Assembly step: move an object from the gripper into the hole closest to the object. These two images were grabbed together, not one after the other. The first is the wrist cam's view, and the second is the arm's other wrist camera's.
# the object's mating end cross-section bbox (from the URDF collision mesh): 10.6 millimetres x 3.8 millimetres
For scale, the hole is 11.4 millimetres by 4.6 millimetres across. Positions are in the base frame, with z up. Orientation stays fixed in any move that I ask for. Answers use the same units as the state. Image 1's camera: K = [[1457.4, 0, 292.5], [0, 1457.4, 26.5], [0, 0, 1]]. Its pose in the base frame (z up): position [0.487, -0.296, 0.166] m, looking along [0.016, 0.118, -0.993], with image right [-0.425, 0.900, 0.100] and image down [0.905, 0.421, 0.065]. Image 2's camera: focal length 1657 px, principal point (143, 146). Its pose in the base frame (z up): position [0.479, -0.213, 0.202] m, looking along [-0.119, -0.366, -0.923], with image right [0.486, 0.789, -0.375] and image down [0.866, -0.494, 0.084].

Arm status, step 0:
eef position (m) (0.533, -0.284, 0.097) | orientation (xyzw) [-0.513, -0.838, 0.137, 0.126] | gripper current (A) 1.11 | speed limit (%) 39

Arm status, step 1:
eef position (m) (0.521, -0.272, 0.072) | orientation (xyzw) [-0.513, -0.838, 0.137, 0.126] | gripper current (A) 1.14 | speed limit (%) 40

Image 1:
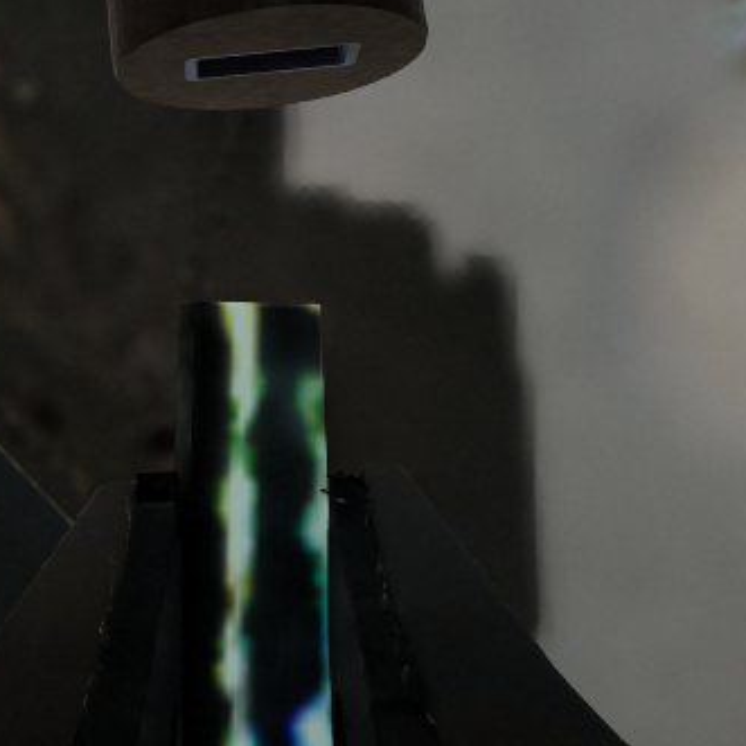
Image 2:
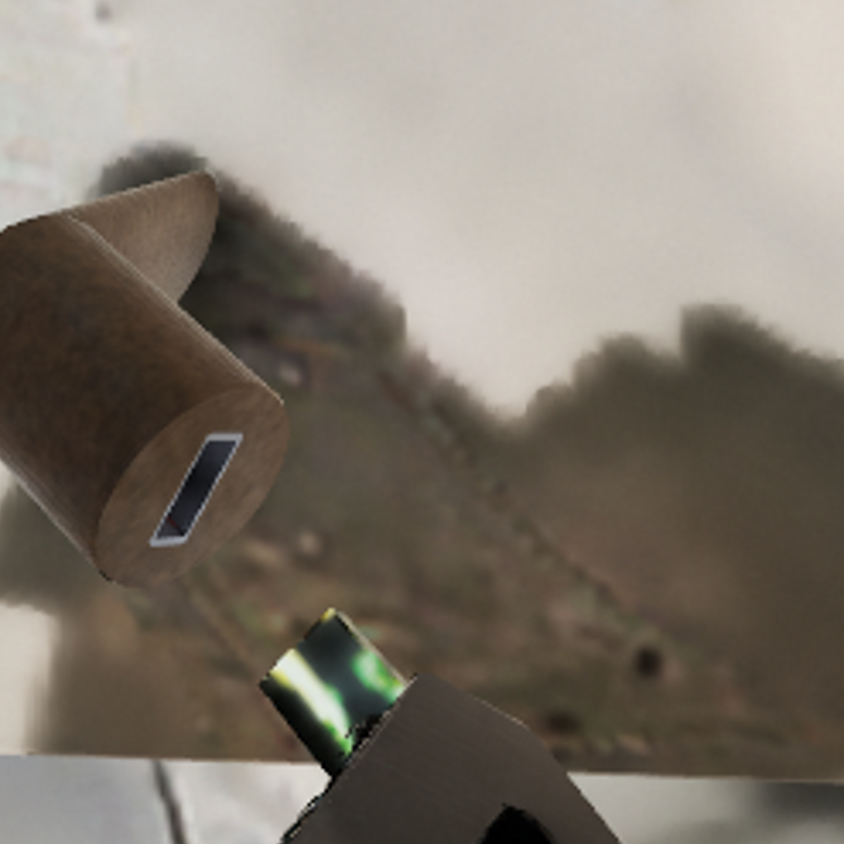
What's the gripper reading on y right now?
-0.272 m
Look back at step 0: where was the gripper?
(0.533, -0.284, 0.097)
